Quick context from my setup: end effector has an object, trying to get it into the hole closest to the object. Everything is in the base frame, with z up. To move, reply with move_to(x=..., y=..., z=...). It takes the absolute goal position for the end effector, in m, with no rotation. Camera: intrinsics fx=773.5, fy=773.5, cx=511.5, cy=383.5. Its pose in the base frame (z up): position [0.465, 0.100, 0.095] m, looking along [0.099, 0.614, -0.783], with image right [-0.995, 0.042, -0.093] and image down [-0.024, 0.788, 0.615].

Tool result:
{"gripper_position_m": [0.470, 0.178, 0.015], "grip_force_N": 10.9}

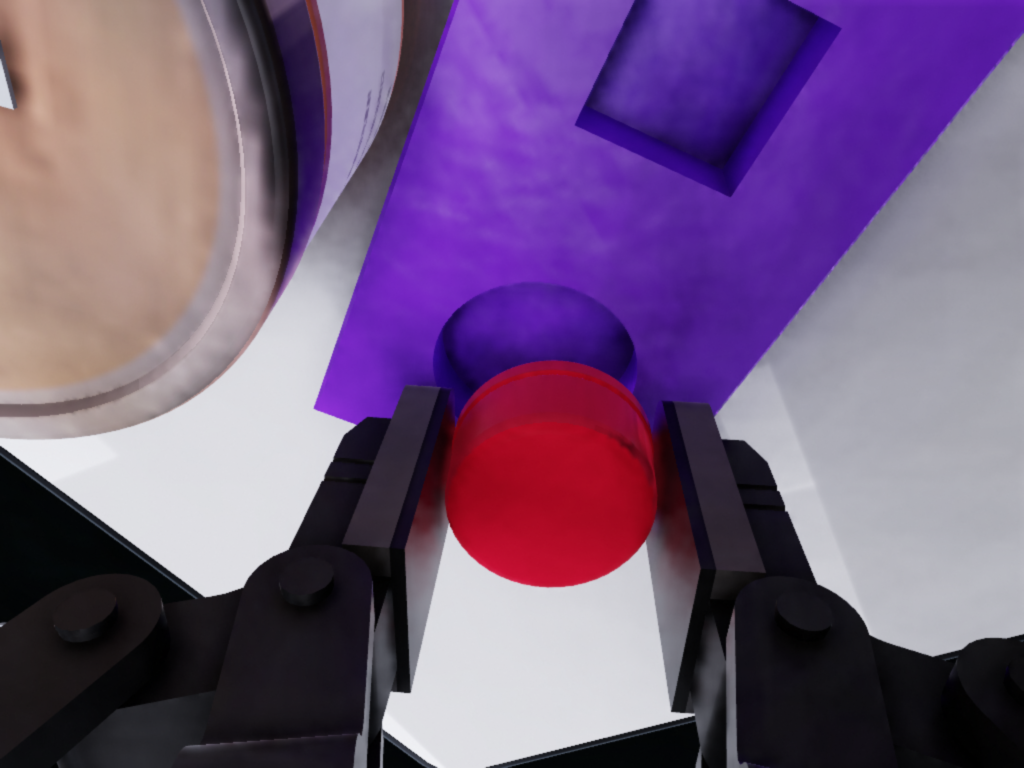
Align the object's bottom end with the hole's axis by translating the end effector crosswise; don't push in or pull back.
move_to(x=0.473, y=0.173, z=0.015)
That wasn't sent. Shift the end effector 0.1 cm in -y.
move_to(x=0.470, y=0.177, z=0.015)
